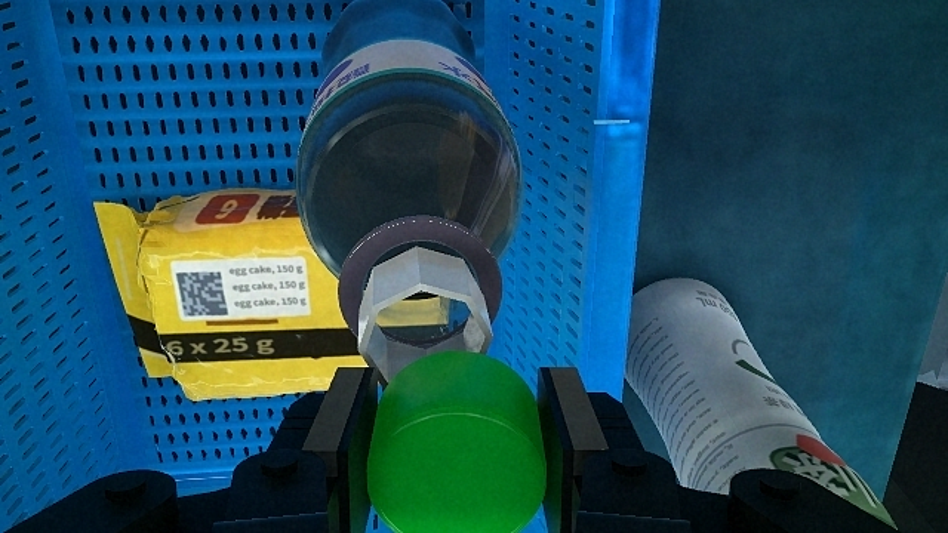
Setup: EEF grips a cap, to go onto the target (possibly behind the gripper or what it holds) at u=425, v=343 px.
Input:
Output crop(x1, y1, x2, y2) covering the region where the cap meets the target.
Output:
crop(200, 123, 610, 533)
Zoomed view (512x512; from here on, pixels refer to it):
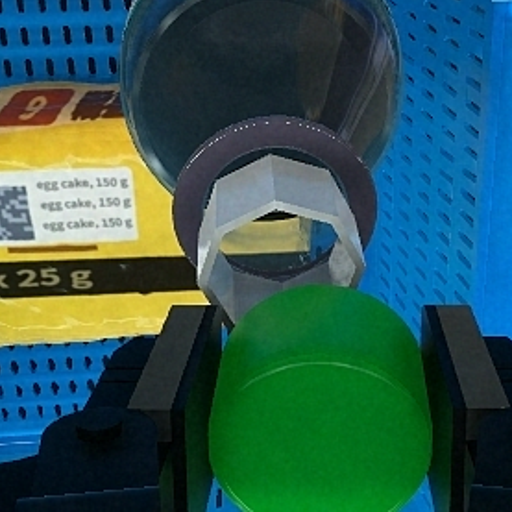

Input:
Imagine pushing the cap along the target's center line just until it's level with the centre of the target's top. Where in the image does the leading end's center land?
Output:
[318, 348]

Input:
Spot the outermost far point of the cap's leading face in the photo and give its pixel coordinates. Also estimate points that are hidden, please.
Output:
[330, 460]

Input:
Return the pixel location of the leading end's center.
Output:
[321, 375]

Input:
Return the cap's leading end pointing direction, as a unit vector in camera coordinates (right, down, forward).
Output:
[-0.01, -0.36, 0.93]

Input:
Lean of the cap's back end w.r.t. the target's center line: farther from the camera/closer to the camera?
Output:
Closer

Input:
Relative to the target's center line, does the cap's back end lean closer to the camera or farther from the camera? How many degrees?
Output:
Closer, 5 degrees

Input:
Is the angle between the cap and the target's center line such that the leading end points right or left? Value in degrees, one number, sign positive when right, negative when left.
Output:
5

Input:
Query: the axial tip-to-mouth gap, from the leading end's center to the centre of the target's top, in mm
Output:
7 mm

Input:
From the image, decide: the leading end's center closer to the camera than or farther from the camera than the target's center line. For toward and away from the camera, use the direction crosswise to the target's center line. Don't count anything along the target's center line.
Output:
Farther

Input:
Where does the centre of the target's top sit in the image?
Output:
[281, 275]

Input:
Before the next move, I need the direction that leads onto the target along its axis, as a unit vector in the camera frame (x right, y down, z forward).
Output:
[-0.10, -0.44, 0.89]

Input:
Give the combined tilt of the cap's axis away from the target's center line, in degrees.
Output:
7 degrees
